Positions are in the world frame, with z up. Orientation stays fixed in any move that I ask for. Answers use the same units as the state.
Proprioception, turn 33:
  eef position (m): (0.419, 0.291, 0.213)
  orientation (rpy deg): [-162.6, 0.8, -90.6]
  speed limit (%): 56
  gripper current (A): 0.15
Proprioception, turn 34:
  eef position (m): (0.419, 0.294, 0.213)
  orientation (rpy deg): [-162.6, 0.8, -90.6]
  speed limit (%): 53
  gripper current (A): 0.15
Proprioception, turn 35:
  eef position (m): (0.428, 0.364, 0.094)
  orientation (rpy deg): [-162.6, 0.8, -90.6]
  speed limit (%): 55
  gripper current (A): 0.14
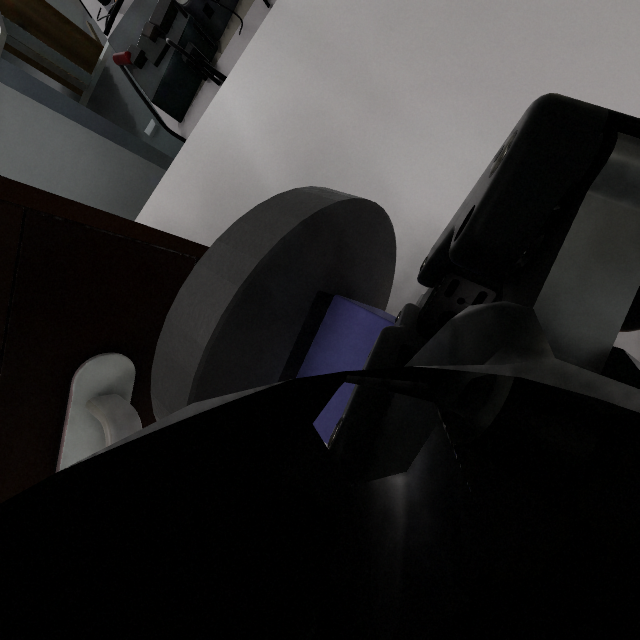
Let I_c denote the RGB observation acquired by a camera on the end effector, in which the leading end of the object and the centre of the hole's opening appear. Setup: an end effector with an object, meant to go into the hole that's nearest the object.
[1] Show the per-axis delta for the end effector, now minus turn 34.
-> (0.009, 0.070, -0.119)
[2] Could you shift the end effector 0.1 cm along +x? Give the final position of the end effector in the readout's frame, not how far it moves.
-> (0.429, 0.364, 0.094)
